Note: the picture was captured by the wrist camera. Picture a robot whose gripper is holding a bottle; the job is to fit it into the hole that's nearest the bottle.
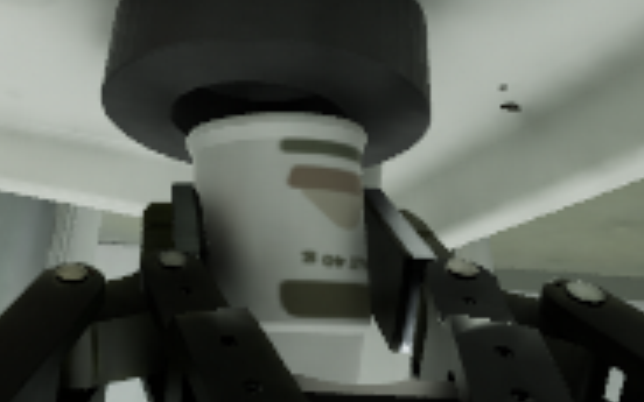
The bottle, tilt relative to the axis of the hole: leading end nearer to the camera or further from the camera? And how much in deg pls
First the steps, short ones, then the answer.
If it were straight, the bottle would be seen about 67° from end-on
It's seen about 76° from end-on
Its tail end leans 76 - 67 = 9° further from the camera, so its leading end points nearer to the camera
So: Nearer, 9 degrees
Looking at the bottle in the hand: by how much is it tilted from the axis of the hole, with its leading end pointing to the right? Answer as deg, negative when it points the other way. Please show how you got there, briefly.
Leading end at (273, 136)
50 mm back along its center line: (282, 350)
If it were straight, that would be at (261, 347)
The difference has a component of 22.8 px to the right
At about 4.65 px/mm, that's 22.8 / 4.65 = 4.9 mm
Its tail end leans asin(4.9 / 50) = 6° that way, so its leading end points to the left
So: -6
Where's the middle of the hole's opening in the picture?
(256, 122)
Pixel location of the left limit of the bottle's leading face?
(187, 137)
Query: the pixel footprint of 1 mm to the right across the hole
3.9
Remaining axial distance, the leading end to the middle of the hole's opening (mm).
6.3 mm
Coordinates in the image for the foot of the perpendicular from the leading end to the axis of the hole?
(255, 144)
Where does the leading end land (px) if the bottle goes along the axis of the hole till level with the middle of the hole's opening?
(275, 113)
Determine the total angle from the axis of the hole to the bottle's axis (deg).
10 degrees
